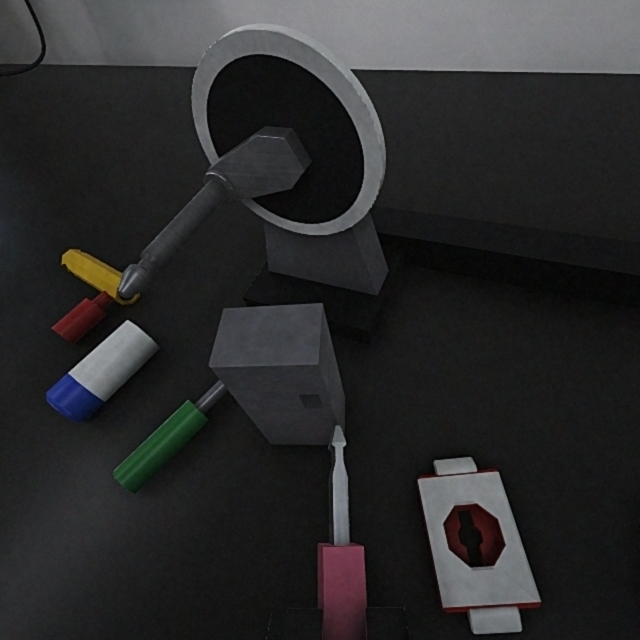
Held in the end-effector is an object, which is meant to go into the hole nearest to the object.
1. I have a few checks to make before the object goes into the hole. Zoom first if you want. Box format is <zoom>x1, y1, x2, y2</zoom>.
<zoom>260, 360, 480, 580</zoom>
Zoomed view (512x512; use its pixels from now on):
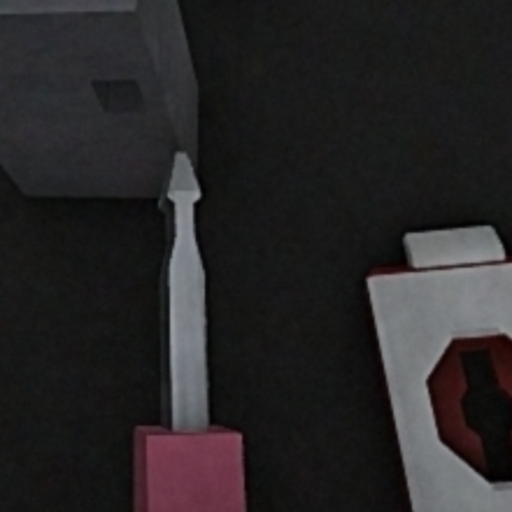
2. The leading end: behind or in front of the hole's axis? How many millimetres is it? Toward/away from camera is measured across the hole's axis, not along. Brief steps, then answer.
Leading end at [178, 156], hole at [119, 97]
Gap along the axis ≈ 9.4 mm
Pushed straight in, it lands at [179, 98]
Its miss has a component of 2.2 px toward the viewer
Scale that way ≈ 2.62 px/mm
Offset = 2.2 / 2.62 = 0.8 mm
Answer: 0.8 mm in front
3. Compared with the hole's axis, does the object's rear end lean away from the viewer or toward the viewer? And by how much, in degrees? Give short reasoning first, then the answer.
If it were straight, the object would be seen about 70° from end-on
It's seen about 78° from end-on
Its rear end leans 78 - 70 = 8° away from the viewer, so its leading end points toward the viewer
Answer: 8° away
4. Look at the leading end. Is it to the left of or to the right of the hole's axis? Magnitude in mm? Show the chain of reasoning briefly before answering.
Leading end at [178, 156], hole at [119, 97]
Gap along the axis ≈ 9.4 mm
Pushed straight in, it lands at [179, 98]
Its miss has a component of 59.9 px to the right
Scale that way ≈ 6.32 px/mm
Offset = 59.9 / 6.32 = 9.5 mm
Answer: 9.5 mm right
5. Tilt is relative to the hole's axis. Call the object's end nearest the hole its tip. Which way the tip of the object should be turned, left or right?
It should be turned to the right.
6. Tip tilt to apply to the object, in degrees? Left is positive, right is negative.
-4°
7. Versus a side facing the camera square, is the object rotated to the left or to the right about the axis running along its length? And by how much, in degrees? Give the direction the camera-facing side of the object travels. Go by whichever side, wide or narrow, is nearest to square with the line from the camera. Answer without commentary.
8° right
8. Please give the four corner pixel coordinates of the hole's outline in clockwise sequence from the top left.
[89, 80], [136, 79], [148, 112], [104, 113]
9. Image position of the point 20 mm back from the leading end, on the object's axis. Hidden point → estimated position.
[181, 301]
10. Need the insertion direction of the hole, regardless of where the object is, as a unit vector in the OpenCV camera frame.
[0.06, -0.80, 0.59]
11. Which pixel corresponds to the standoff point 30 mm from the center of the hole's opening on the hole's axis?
[104, 300]
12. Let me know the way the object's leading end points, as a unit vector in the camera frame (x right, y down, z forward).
[0.00, -0.88, 0.47]
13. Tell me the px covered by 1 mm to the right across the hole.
6.3
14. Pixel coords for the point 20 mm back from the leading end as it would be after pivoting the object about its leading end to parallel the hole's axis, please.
[173, 298]
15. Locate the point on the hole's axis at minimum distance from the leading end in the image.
[115, 154]
